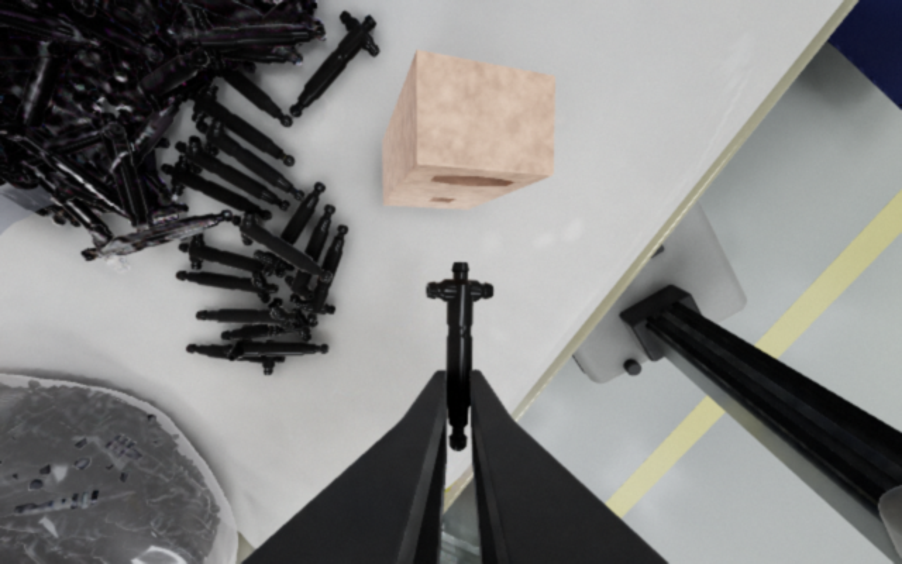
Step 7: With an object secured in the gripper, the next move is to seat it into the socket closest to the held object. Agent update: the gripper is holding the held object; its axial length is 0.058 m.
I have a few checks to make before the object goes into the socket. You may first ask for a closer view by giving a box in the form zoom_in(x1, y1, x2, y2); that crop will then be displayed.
zoom_in(220, 104, 680, 564)
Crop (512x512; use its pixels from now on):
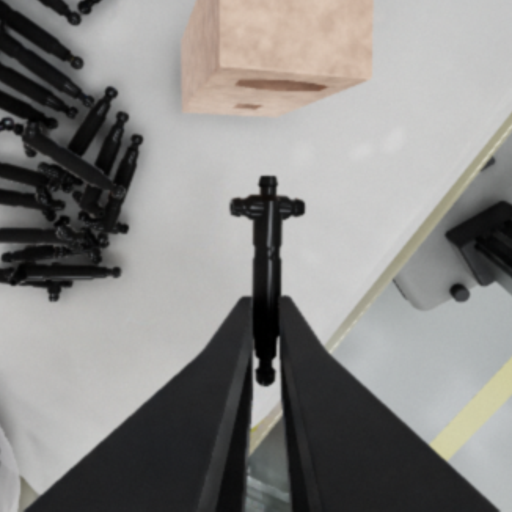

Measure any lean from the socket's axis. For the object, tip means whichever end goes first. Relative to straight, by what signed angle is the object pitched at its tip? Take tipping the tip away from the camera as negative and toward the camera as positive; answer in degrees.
-4°

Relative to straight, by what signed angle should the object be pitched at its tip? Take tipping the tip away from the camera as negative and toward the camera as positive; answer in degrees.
+4°

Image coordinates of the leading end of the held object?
(268, 176)

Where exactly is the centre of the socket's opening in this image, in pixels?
(281, 85)

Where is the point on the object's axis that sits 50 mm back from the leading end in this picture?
(265, 354)

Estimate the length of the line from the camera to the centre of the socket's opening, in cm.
11.5 cm

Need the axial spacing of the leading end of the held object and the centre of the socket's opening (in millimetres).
25.2 mm

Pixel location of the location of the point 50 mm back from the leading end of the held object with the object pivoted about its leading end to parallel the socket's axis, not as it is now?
(267, 349)

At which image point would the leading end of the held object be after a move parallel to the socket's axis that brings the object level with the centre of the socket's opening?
(268, 85)
